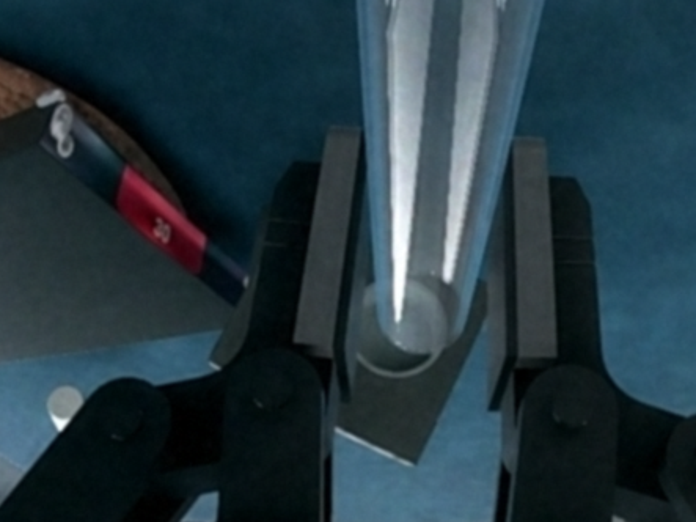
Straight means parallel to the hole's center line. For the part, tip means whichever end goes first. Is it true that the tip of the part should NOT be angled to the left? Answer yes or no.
no
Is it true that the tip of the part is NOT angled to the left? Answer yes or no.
yes
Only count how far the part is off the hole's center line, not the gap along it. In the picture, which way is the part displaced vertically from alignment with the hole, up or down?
Up
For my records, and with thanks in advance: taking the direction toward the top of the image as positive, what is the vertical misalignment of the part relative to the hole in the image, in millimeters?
+2.1 mm
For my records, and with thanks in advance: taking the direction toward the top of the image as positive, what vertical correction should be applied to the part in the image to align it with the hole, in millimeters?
-2.1 mm
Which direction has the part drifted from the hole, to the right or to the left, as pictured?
It has drifted to the right.
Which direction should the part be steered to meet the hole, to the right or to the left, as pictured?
It should be steered to the left.
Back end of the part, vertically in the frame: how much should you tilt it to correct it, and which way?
8°, down
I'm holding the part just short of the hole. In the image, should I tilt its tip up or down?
Up
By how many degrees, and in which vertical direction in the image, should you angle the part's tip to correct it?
8° up
